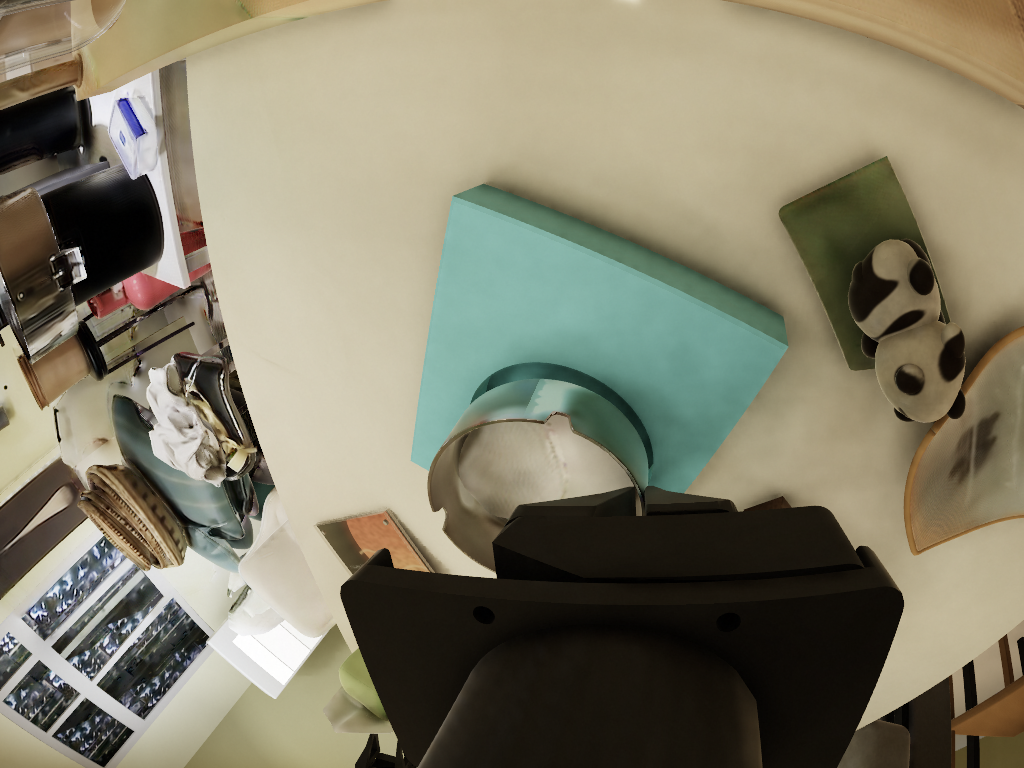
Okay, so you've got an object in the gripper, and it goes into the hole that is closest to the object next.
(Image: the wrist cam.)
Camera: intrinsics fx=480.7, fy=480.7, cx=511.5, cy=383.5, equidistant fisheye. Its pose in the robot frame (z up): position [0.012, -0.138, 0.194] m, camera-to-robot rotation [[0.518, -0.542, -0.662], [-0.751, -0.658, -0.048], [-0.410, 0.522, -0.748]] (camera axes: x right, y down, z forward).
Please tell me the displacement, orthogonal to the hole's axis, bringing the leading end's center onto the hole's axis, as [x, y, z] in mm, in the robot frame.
[0.2, 0.8, 0.0]
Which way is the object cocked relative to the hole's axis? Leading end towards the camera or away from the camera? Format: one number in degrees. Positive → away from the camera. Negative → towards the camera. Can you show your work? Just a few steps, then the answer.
If it were straight, the object would be seen about 47° from end-on
It's seen about 38° from end-on
Its rear end leans 47 - 38 = 9° towards the camera, so its leading end points away from the camera
Answer: 9
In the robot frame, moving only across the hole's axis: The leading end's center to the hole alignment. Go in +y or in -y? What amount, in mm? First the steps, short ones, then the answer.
Move right ≈ -0.7 mm, along [0.29, -0.96, 0.00]
Move away from the camera ≈ -0.4 mm, along [-0.96, -0.29, 0.00]
y: -0.7 × -0.96 + -0.4 × -0.29 = 0.8 mm
Answer: 0.8 mm +y
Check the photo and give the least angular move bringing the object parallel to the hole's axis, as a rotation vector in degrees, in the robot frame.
[-4, -11, 0]
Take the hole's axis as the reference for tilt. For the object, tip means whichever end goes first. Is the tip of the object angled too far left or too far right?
Too far left
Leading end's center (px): (548, 465)
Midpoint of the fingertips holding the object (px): (641, 502)
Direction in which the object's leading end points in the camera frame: [0.25, -0.45, 0.86]
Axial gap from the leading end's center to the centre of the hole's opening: 10.2 mm
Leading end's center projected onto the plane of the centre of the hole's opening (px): (556, 450)
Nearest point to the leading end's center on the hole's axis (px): (547, 464)
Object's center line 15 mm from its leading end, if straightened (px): (534, 490)
